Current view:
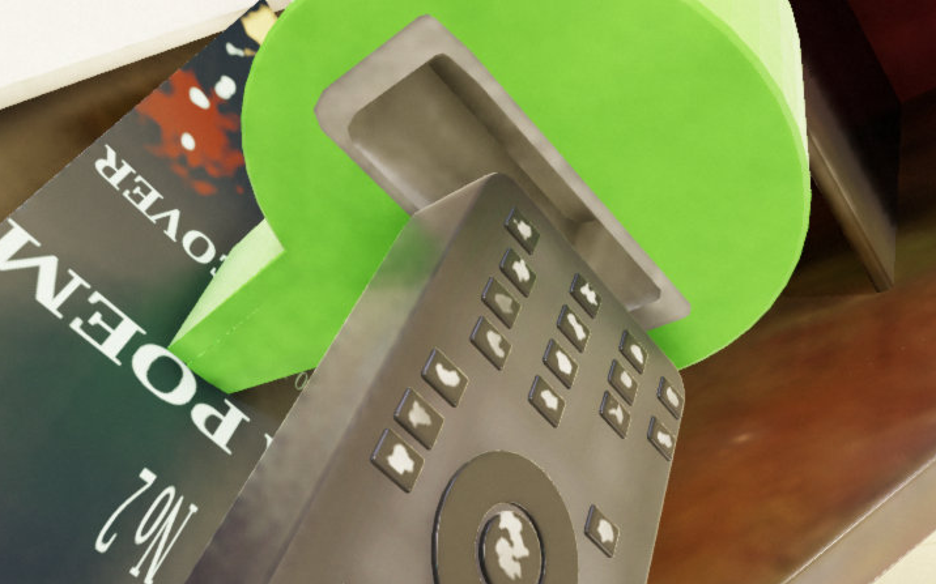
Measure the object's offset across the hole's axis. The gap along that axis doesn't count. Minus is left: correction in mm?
-11.9 mm

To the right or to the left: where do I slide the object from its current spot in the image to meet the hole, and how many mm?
To the left, 11.9 mm

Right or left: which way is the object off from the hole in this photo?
It's off to the right.

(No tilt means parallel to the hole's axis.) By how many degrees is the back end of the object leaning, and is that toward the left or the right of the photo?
6°, toward the left.

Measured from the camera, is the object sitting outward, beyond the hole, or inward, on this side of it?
Outward

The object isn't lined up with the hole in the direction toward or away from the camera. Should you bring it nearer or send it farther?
Nearer

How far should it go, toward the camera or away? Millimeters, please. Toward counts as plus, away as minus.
+13.8 mm
